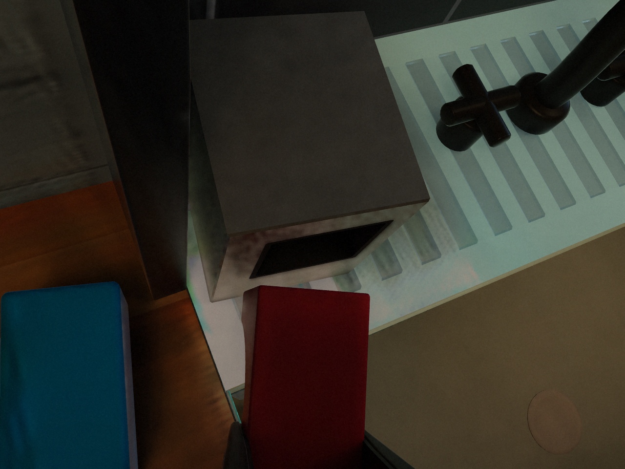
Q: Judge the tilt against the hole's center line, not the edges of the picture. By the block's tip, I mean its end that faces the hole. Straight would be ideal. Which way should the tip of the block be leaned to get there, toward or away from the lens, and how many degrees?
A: Away from the lens, 5°

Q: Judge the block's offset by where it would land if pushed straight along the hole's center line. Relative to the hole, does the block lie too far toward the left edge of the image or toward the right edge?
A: It lies too far toward the left edge.

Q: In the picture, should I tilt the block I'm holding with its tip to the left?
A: Yes
